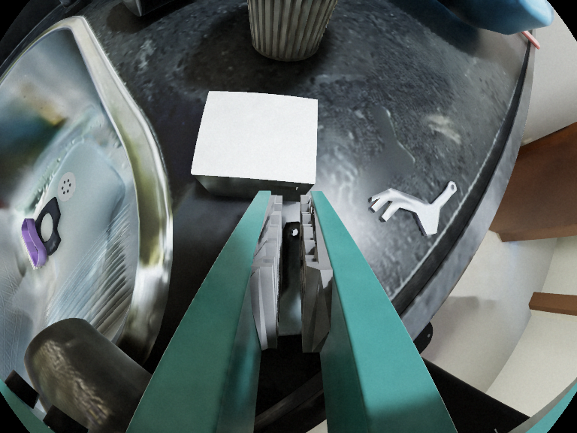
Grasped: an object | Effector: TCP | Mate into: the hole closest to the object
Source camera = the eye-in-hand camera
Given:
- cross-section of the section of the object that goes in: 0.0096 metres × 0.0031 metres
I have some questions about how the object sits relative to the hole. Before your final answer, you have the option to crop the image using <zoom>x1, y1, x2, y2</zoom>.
<zoom>200, 130, 400, 330</zoom>
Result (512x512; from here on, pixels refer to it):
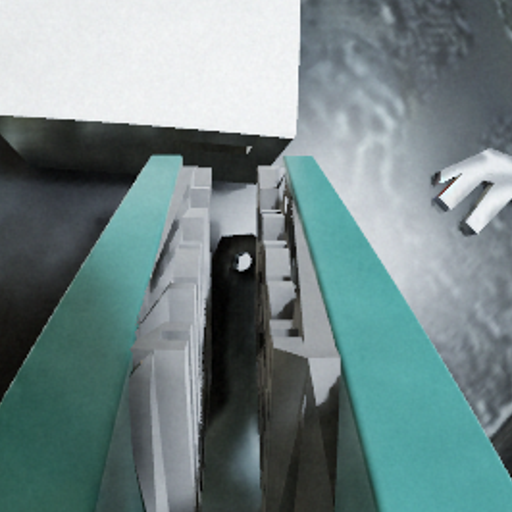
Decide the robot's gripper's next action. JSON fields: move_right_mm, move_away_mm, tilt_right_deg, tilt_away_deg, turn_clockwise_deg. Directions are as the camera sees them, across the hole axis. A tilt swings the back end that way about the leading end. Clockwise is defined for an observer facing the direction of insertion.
{"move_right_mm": -5.8, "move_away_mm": 0.0, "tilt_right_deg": 0, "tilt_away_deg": 0, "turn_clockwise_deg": 19}
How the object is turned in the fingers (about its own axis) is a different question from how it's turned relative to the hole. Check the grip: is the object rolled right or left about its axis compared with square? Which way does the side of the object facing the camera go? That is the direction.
Left
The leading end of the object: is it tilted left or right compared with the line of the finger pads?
Right
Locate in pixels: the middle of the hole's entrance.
(211, 147)
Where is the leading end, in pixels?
(245, 234)
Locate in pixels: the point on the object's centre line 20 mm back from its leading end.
(235, 370)
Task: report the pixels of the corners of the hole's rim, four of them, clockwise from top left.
(173, 140), (251, 147), (246, 154), (173, 148)
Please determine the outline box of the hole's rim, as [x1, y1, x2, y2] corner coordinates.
[173, 140, 251, 154]
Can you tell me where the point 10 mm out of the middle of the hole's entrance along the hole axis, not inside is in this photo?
(206, 213)
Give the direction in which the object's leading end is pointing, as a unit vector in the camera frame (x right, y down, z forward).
[0.07, -0.99, 0.13]
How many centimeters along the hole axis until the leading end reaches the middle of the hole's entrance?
1.3 cm
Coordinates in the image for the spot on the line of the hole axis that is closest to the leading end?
(205, 231)
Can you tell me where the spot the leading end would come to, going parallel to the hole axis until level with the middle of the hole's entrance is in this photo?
(250, 150)
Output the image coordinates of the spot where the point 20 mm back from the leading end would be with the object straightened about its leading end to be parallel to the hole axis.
(236, 370)
